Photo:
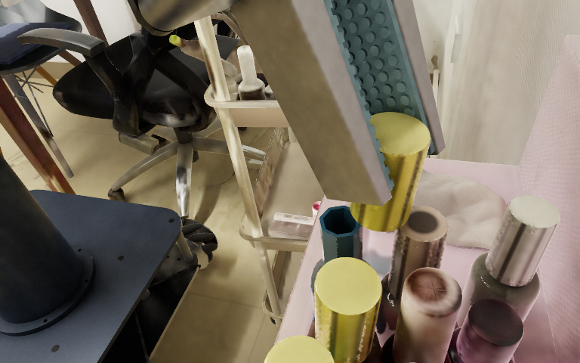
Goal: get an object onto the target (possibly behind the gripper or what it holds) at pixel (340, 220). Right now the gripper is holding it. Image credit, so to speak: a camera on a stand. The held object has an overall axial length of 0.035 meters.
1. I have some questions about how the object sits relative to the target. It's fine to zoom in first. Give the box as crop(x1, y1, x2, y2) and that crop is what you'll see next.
crop(290, 90, 480, 280)
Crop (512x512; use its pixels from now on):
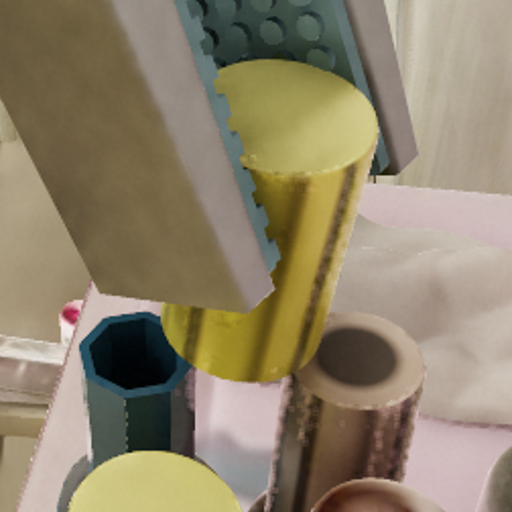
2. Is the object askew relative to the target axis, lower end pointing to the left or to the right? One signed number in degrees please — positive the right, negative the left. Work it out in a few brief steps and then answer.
Lower end at (239, 321)
30 mm back along its center line: (275, 147)
If it were straight, that would be at (250, 138)
The difference has a component of 23.7 px to the right
At about 9.08 px/mm, that's 23.7 / 9.08 = 2.6 mm
Its top leans asin(2.6 / 30) = 5° that way, so its lower end points to the left
So: -5
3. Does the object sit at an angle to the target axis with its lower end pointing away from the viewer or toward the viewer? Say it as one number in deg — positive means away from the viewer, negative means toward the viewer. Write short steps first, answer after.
If it were straight, the object would be seen about 44° from end-on
It's seen about 41° from end-on
Its top leans 44 - 41 = 3° toward the viewer, so its lower end points away from the viewer
So: +3
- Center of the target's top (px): (136, 352)
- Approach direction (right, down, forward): [0.11, 0.74, 0.66]
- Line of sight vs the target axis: 42°
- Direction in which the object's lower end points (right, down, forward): [0.03, 0.70, 0.71]
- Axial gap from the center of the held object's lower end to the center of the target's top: 5.8 mm
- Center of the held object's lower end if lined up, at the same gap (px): (135, 323)
